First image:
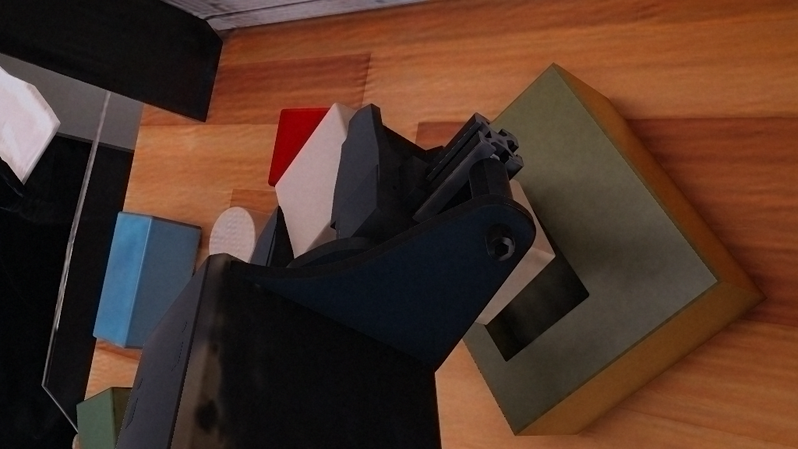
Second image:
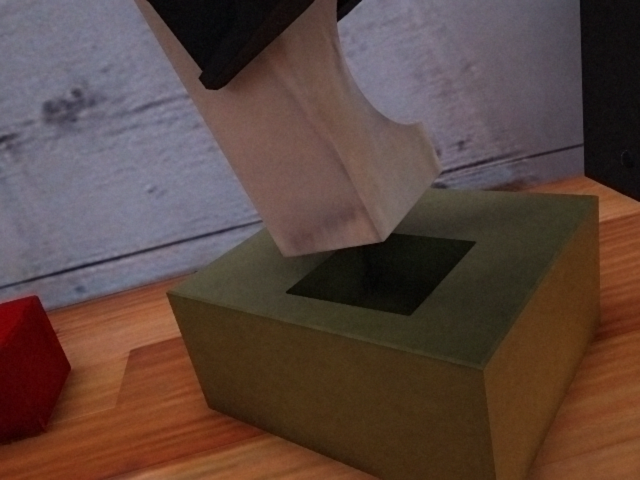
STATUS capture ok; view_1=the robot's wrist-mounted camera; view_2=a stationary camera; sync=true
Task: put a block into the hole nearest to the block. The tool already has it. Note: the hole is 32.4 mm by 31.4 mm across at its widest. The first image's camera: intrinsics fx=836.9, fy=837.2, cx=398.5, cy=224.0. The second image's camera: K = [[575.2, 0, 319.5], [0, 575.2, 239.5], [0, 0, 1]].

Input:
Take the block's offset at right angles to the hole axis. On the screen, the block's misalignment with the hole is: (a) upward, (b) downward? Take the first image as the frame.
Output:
(a) upward

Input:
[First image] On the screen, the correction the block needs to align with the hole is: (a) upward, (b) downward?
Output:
(b) downward

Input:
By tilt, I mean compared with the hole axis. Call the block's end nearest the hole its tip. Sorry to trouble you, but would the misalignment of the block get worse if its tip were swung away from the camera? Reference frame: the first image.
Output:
No

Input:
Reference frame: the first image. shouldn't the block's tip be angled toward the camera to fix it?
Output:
no

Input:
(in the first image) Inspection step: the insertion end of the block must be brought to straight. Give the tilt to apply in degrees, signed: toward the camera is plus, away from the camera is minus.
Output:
-16°

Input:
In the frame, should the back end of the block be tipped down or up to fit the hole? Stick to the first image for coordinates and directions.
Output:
down

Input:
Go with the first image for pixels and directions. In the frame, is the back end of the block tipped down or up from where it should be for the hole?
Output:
up

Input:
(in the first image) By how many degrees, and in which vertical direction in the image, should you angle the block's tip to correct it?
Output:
3° up
